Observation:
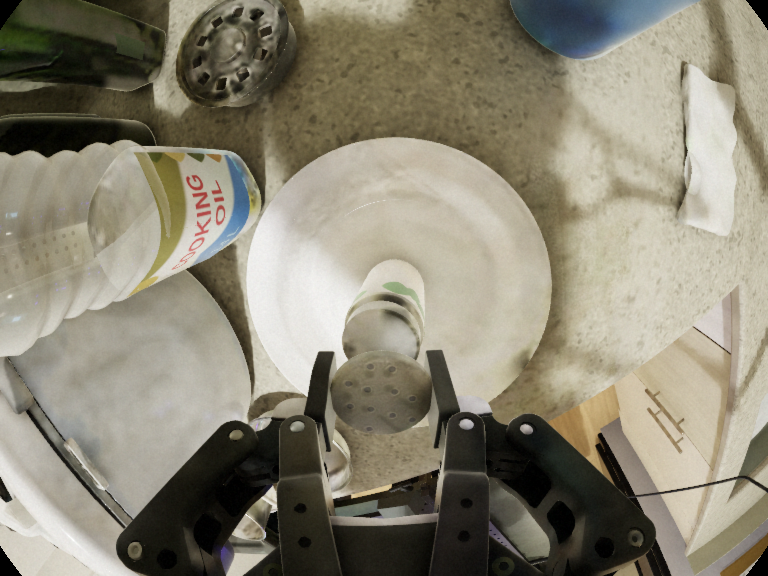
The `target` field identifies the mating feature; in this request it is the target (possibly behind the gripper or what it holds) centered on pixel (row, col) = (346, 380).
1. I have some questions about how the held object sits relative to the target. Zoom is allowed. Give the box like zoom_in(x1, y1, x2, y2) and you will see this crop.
zoom_in(300, 230, 520, 450)
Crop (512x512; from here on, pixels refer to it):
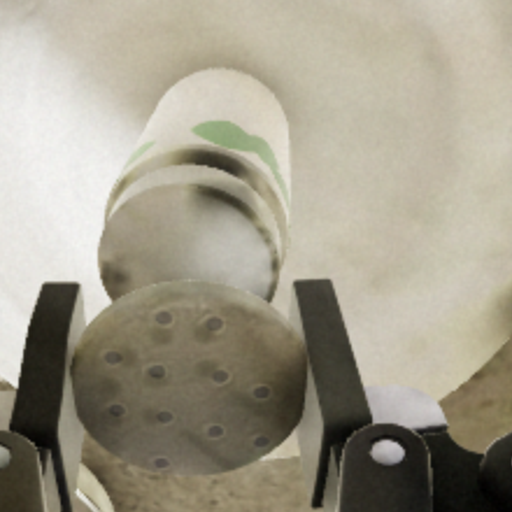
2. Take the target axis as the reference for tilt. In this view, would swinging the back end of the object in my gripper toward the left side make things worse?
No
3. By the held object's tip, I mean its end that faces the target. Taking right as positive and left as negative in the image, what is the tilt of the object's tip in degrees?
-7°
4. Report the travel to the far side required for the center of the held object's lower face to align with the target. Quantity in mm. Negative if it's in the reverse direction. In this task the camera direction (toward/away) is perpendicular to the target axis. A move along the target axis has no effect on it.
5.7
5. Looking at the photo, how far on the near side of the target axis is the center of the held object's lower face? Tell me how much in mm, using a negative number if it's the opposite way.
5.7
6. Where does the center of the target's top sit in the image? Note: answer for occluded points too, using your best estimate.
(186, 270)
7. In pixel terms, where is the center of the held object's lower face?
(190, 377)
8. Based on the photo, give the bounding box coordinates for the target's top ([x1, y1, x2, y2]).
[95, 185, 279, 345]
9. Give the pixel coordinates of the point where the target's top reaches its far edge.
(171, 344)
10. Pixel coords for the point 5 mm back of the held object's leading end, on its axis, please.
(190, 396)
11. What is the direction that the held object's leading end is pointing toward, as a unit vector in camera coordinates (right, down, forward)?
[-0.01, -0.34, 0.94]
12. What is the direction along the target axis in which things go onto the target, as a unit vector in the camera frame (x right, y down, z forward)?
[0.11, -0.32, 0.94]
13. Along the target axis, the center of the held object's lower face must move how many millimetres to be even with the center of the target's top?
44.3 mm
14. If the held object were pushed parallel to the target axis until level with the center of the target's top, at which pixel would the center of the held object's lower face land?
(213, 253)
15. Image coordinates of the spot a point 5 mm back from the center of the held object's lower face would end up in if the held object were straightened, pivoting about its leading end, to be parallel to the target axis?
(186, 396)
